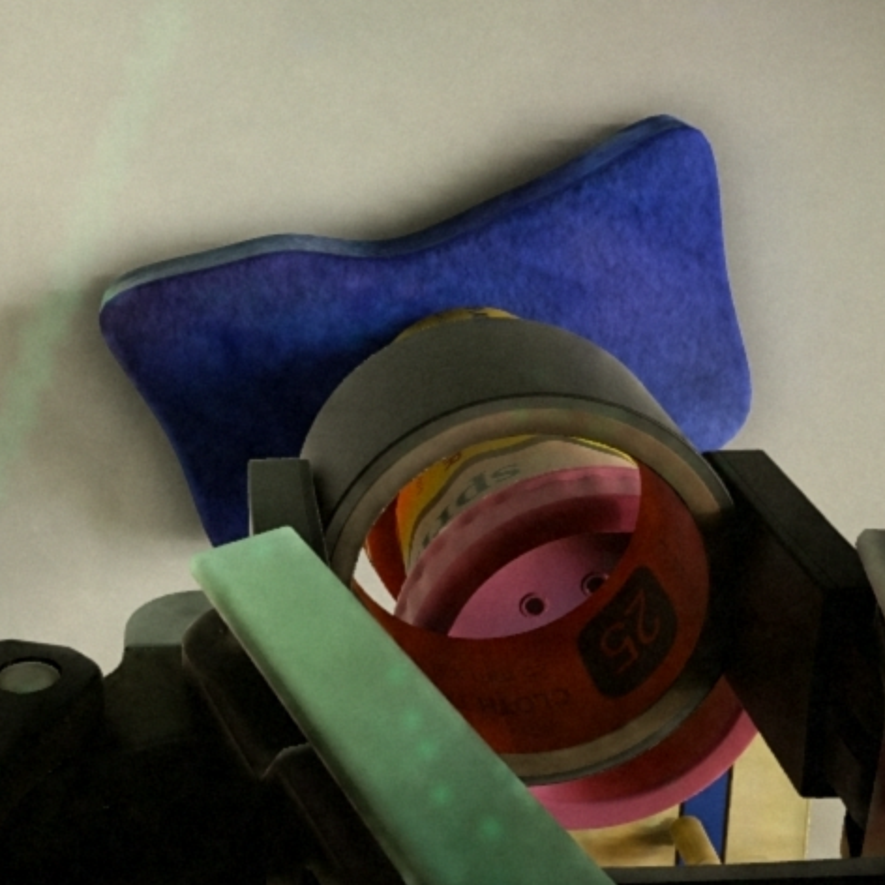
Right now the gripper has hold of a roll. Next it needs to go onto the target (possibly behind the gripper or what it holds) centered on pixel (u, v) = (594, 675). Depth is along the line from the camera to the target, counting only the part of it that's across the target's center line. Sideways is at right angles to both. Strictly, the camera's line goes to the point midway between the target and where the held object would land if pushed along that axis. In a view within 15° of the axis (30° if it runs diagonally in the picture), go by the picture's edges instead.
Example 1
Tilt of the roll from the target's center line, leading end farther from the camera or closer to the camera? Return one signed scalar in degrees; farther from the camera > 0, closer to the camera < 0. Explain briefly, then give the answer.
Leading end at (485, 499)
20 mm back along its center line: (519, 574)
If it were straight, that would be at (518, 575)
The difference has a component of 0.5 px closer to the camera
At about 8.23 px/mm, that's 0.5 / 8.23 = 0.1 mm
Its back end leans asin(0.1 / 20) = 0° that way
Final answer: 0

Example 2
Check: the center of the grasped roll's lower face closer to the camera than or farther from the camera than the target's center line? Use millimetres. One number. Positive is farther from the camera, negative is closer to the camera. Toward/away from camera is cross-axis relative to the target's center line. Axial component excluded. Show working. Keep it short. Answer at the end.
Leading end at (485, 499), target at (594, 675)
Gap along the axis ≈ 2.6 mm
Pushed straight on, it lands at (481, 490)
Its miss has a component of 214.0 px closer to the camera
Scale that way ≈ 7.03 px/mm
Offset = 214.0 / 7.03 = 30.4 mm
Final answer: -30.4

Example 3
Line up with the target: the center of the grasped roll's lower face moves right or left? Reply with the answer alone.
right

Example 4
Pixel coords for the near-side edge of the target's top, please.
(523, 517)

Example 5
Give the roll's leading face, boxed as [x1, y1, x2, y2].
[293, 315, 676, 668]

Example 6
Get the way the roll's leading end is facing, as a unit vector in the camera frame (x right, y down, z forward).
[-0.04, -0.35, 0.94]

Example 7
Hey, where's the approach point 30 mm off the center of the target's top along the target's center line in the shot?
(662, 818)
